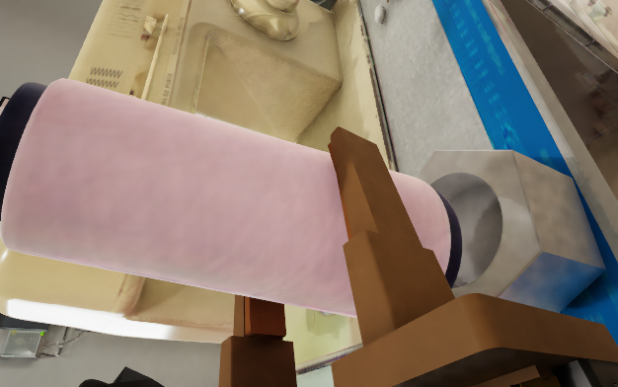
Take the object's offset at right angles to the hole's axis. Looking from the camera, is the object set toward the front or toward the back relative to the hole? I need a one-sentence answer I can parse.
It is set toward the front.
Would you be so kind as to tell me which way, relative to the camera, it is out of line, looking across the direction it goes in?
Toward the camera
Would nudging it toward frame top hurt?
No
